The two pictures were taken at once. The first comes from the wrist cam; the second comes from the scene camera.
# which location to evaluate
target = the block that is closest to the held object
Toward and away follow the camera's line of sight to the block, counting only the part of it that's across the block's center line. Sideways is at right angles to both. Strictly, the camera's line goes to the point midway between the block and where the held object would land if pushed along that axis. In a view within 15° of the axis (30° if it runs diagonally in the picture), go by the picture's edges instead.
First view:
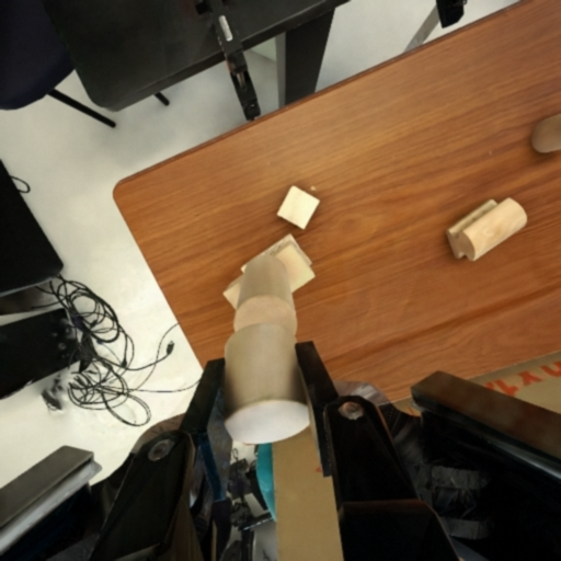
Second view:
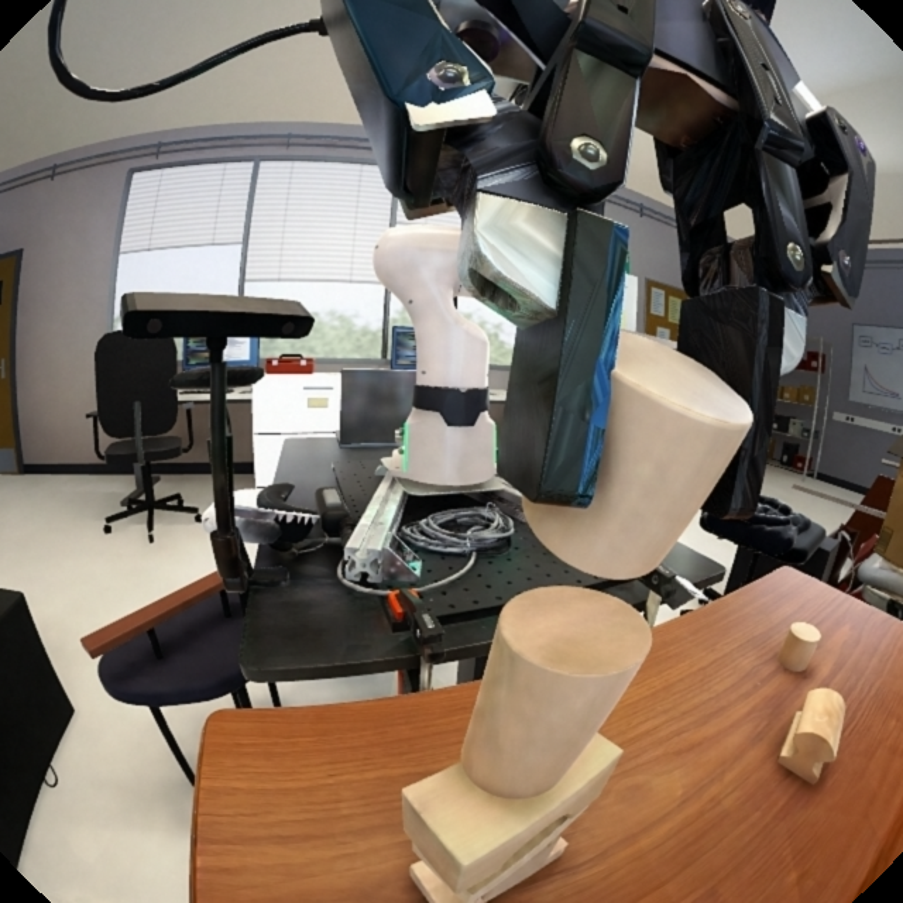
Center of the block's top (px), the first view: (265, 325)
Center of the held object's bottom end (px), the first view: (261, 346)
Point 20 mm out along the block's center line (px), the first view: (261, 345)
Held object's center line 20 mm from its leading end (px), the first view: (265, 394)
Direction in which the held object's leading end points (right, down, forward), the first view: [-0.14, -0.61, 0.78]
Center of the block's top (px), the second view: (577, 622)
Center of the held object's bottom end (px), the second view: (596, 517)
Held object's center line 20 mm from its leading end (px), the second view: (644, 425)
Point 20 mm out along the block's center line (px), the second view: (595, 531)
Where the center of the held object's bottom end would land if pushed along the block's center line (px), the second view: (576, 621)
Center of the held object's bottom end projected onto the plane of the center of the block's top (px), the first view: (265, 323)
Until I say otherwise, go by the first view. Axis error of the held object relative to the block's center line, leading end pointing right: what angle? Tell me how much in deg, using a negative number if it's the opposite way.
-12
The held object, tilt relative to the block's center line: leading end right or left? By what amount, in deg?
12° left
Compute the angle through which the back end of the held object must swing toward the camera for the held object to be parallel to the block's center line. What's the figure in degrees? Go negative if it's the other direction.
22
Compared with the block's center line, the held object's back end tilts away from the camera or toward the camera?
Away
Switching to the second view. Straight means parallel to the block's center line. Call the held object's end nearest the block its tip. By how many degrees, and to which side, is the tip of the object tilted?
16° to the left
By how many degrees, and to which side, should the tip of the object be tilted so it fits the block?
16° to the right
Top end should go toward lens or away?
away
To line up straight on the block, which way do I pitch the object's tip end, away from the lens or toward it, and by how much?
Toward the lens, 19°
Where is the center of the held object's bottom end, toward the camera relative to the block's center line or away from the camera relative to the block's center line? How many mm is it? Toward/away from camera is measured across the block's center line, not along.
0.6 mm away
